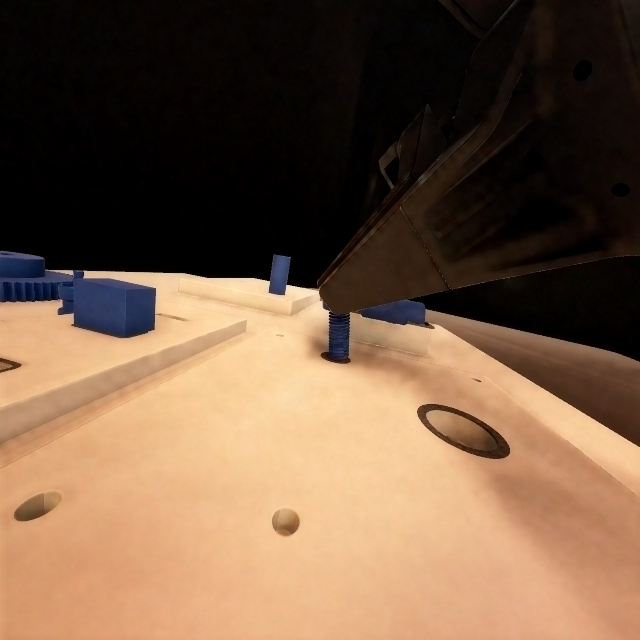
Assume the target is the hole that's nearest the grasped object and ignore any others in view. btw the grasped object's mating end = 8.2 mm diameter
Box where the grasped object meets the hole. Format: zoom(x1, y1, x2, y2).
zoom(280, 280, 380, 380)
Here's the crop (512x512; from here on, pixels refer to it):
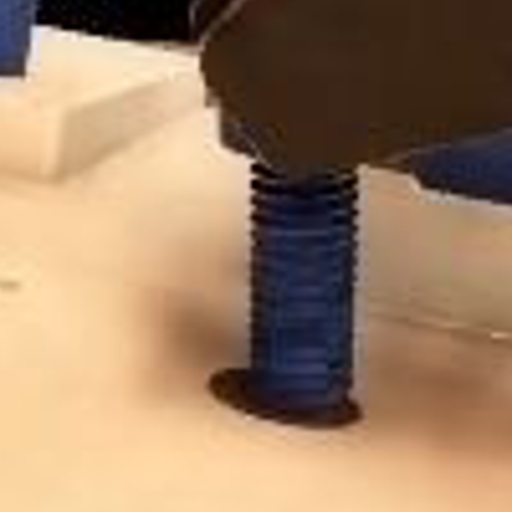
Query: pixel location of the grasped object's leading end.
(300, 388)
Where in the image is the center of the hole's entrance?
(284, 396)
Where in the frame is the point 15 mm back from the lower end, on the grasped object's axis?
(305, 206)
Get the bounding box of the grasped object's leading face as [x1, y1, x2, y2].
[247, 366, 352, 412]
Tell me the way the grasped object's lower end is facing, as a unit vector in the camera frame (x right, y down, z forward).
[0.00, 0.96, 0.29]
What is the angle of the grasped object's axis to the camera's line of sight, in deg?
65°
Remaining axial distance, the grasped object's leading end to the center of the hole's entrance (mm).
1.8 mm
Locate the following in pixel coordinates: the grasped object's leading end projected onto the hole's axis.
(288, 375)
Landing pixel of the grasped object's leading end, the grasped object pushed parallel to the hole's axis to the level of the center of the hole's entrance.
(295, 409)
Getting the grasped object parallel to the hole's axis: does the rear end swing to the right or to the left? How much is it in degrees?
Right, 9°
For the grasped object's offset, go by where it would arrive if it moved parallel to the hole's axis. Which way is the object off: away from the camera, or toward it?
toward
